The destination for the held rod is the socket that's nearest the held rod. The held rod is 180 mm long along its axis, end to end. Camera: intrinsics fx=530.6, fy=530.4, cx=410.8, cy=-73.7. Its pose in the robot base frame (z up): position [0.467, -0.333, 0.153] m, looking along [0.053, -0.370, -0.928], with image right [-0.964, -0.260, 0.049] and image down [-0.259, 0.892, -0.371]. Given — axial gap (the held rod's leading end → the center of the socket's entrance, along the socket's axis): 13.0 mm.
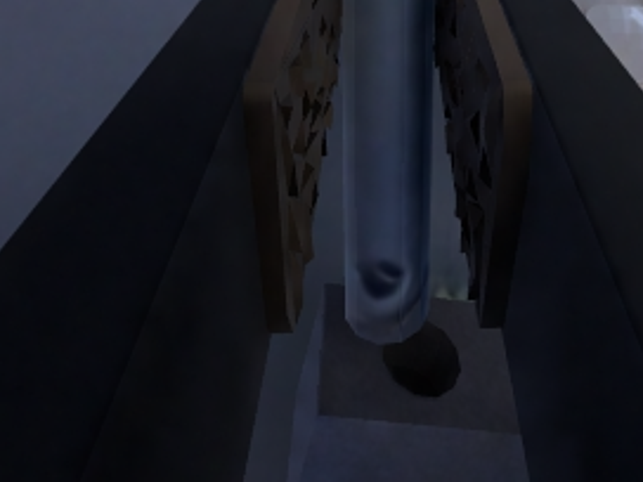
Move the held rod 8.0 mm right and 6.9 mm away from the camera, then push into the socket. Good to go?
Not yet. Tilt the held rod's back end 13° right and 5° away from the camera, pivoting on its leading end. Then make that move, and slide it straight in.
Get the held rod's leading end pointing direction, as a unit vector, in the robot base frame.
[-0.23, 0.81, -0.54]
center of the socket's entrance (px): [420, 354]
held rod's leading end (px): [386, 304]
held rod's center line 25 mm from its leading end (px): [387, 170]
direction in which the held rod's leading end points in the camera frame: [-0.01, 0.98, 0.18]
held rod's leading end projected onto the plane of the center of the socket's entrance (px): [368, 369]
